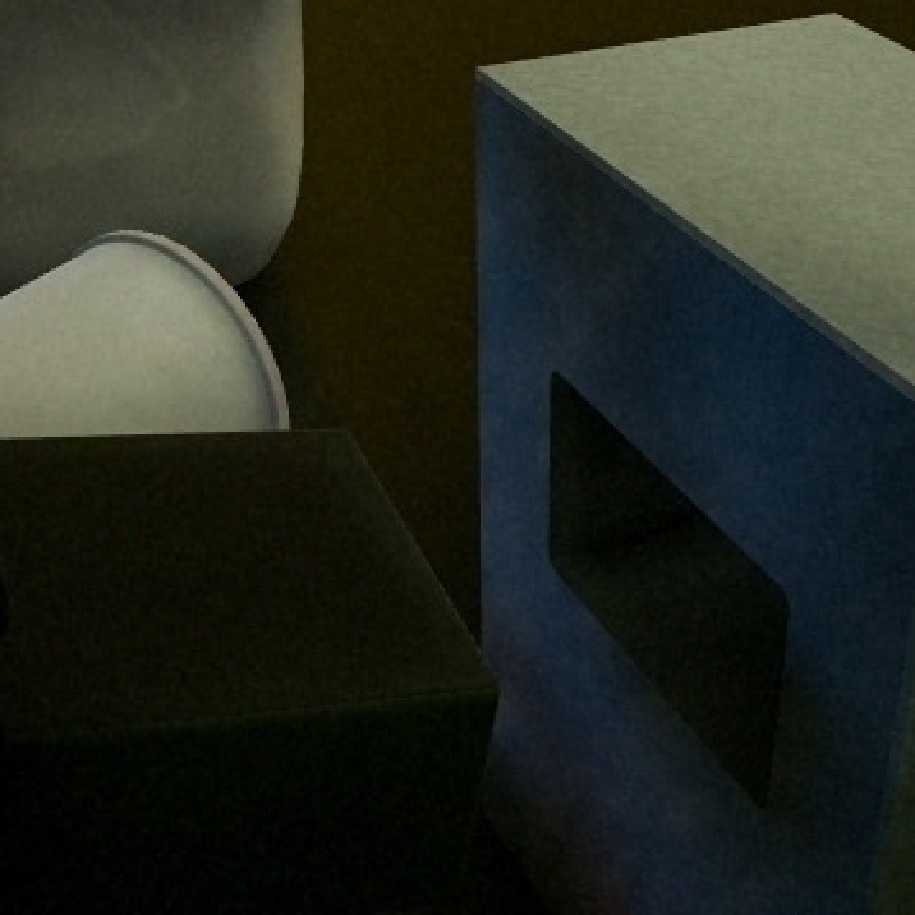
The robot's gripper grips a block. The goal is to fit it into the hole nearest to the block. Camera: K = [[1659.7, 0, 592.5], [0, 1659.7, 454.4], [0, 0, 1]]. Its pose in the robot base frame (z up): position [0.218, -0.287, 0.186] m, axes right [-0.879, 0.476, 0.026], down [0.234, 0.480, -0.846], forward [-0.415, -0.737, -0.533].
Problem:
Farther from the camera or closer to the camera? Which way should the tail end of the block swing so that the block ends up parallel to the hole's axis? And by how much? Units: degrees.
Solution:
4 deg farther
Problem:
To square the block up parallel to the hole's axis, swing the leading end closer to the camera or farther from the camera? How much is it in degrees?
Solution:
4 deg closer
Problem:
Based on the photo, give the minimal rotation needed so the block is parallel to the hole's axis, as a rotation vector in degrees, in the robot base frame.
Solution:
[0, 11, 5]
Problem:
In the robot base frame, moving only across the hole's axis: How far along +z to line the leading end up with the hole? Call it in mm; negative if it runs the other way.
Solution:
-4.3
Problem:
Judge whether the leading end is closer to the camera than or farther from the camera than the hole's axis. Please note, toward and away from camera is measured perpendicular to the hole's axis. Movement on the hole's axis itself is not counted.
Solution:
Closer
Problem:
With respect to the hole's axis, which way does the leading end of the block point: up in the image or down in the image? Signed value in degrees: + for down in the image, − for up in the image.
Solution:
11
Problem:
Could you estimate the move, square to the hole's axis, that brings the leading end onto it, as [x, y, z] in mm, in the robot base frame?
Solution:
[0.0, -3.9, -4.3]
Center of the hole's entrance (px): (652, 577)
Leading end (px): (402, 646)
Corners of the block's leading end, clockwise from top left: (350, 422), (510, 685), (463, 906), (322, 617)
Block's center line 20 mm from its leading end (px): (202, 665)
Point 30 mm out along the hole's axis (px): (401, 654)
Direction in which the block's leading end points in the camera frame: [0.89, -0.04, 0.45]
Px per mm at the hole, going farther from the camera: 3.9
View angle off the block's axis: 70 deg
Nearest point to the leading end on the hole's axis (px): (389, 658)
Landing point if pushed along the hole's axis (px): (672, 564)
